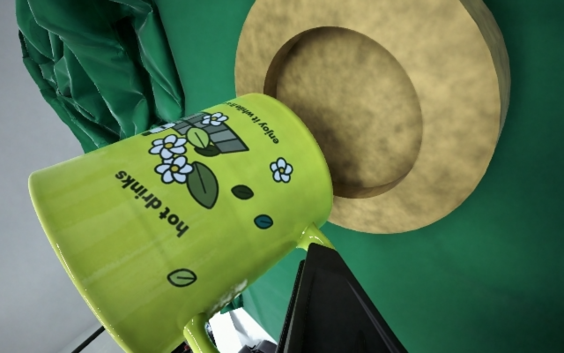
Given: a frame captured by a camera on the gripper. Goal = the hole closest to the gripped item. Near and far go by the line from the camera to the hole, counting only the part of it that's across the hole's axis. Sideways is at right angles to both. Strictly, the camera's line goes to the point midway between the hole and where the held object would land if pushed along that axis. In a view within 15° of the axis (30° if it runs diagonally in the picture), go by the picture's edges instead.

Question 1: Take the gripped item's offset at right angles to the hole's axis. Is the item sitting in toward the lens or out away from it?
out
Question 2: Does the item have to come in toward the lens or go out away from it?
in
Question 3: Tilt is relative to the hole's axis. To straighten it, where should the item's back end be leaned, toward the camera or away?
It should be leaned toward the camera.
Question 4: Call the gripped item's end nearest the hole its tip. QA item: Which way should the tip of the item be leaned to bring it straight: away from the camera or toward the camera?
The tip should be leaned 7° away from the camera.
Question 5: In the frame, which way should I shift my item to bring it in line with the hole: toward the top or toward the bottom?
top
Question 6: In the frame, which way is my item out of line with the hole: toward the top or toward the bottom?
bottom
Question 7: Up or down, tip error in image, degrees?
Down 5°
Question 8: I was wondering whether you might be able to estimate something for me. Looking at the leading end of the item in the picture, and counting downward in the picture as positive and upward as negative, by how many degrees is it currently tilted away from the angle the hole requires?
+5°
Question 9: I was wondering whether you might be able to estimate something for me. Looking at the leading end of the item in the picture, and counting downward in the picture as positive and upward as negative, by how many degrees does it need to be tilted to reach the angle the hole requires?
-5°
